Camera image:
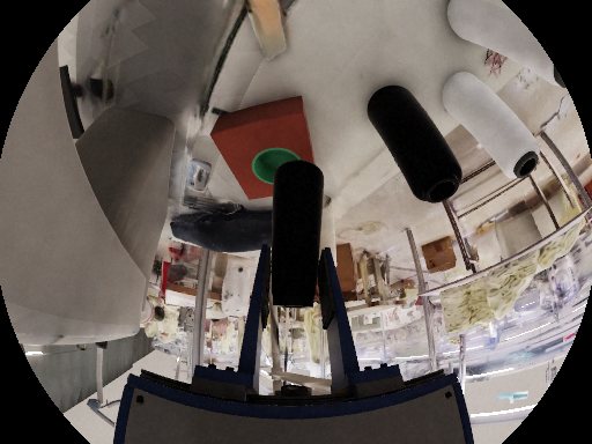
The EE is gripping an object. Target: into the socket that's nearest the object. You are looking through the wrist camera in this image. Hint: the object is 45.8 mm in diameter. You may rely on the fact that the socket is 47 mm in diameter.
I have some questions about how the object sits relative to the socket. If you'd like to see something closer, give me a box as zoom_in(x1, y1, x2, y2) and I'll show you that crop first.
zoom_in(210, 60, 530, 380)
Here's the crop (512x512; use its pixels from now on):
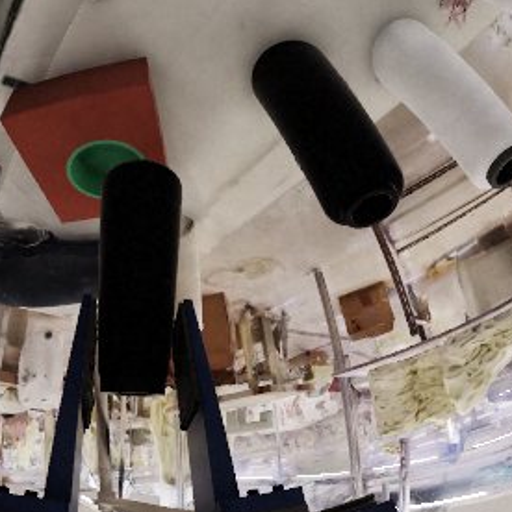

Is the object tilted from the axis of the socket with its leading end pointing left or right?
right

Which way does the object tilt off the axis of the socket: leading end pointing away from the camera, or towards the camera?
towards

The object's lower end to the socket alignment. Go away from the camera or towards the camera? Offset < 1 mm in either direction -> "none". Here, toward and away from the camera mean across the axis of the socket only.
away

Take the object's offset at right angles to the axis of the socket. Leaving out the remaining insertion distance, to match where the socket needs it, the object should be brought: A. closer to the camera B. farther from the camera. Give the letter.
B

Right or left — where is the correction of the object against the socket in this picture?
Left

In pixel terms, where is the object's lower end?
(142, 184)

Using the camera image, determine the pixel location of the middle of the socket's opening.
(107, 172)

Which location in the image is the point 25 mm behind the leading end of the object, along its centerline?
(140, 220)

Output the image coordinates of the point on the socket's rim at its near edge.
(106, 143)

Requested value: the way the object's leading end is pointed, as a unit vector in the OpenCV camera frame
[0.04, -0.89, 0.45]

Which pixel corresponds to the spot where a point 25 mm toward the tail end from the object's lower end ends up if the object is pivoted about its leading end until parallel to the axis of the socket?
(143, 217)

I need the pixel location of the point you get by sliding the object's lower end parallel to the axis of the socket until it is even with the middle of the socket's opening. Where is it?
(141, 160)
